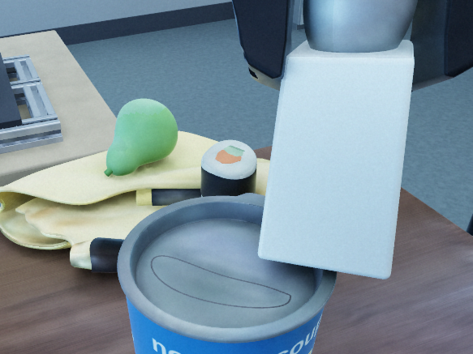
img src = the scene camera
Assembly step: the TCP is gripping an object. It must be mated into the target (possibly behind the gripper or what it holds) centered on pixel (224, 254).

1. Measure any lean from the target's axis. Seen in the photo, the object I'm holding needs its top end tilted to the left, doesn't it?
No
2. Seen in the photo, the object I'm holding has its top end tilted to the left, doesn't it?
Yes
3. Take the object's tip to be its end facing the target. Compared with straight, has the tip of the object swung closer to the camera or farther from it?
closer
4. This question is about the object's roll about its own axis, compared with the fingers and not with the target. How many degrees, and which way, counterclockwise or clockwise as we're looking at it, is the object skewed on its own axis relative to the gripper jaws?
10 degrees clockwise
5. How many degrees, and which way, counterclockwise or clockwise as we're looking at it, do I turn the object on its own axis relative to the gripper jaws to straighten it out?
10 degrees counterclockwise
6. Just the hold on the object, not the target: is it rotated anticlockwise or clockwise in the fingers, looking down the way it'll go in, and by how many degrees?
Clockwise, 10°
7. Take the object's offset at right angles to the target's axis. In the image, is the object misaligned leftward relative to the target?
No
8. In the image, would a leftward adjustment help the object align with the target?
Yes
